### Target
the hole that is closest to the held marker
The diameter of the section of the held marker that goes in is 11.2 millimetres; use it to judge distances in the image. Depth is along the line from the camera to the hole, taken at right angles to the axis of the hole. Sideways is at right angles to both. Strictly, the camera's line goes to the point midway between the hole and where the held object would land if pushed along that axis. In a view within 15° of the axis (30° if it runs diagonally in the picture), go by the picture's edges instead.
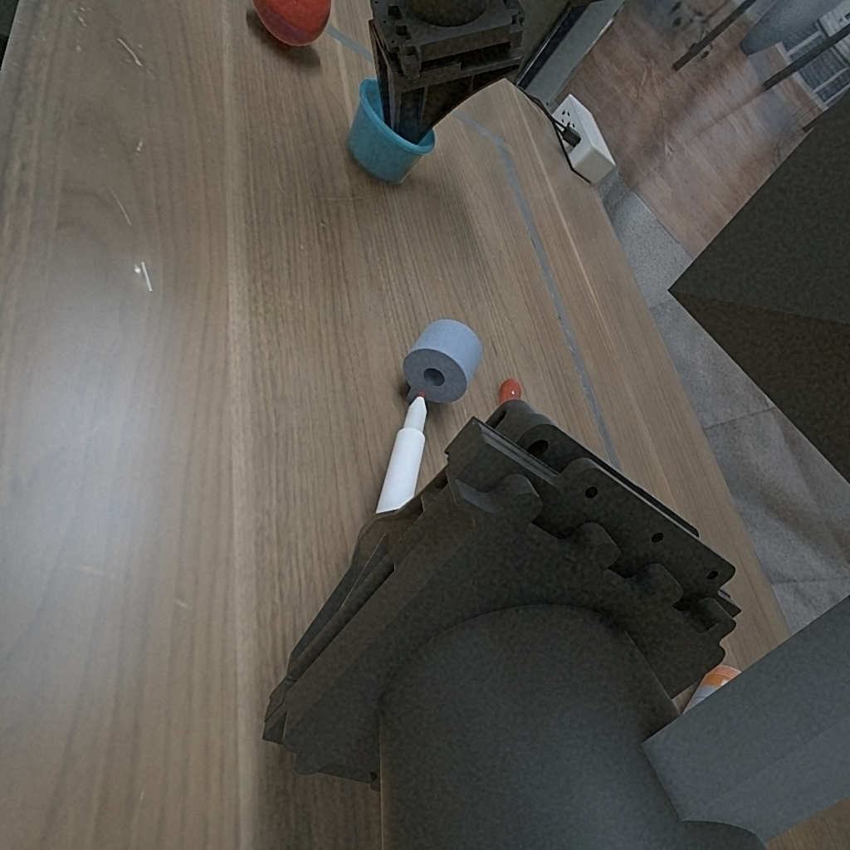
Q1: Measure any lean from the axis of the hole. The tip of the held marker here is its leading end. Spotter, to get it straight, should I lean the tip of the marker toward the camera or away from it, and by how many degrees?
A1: Toward the camera, 7°

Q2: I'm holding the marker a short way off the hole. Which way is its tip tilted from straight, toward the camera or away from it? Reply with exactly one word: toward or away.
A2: away

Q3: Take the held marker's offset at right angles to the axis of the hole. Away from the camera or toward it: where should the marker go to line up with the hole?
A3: Toward it

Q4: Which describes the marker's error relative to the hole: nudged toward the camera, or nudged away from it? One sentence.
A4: It's nudged away from the camera.

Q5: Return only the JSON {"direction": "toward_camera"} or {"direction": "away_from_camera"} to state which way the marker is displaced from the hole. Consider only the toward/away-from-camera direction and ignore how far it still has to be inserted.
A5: {"direction": "away_from_camera"}

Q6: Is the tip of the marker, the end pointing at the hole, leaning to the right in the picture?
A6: No

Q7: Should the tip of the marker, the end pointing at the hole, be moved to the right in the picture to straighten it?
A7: Yes

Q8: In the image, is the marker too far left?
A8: Yes
